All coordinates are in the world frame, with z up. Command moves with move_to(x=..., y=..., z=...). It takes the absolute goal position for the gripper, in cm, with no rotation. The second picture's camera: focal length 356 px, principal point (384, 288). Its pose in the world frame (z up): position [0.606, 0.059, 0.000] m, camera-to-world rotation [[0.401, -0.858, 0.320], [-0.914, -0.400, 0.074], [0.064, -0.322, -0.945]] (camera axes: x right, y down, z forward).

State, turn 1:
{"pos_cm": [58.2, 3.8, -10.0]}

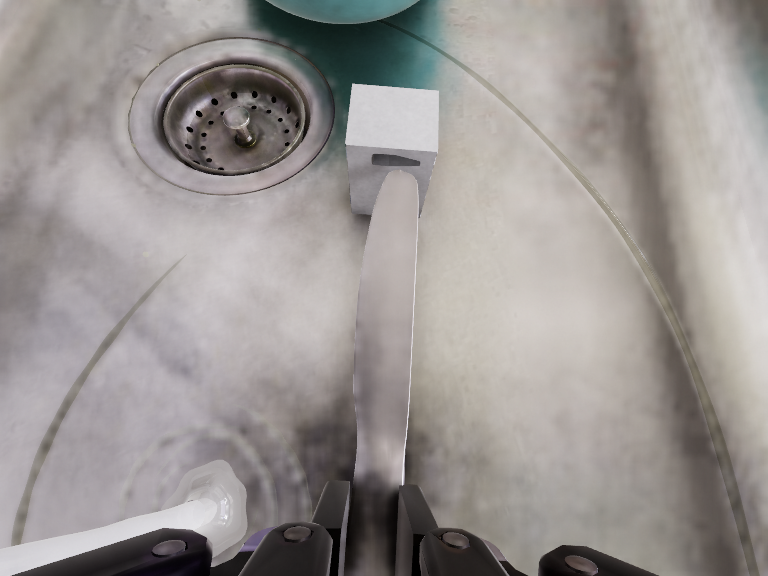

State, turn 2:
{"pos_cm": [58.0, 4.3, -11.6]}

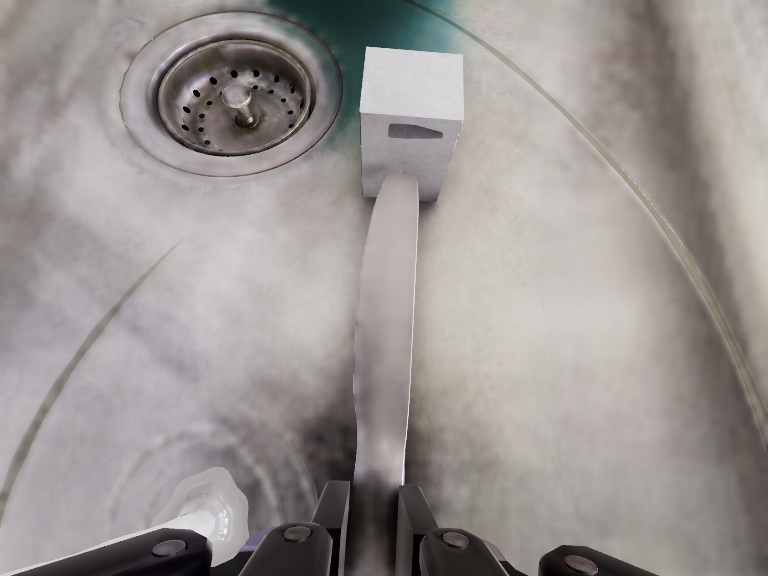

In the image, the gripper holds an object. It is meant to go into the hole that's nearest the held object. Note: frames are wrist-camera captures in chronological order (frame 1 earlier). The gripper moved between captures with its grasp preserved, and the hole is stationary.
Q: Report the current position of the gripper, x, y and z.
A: [58.0, 4.3, -11.6]
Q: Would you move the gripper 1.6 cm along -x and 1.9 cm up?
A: move_to(x=56.4, y=4.3, z=-9.7)
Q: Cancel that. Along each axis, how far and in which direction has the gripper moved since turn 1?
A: [-0.2, 0.5, -1.6]
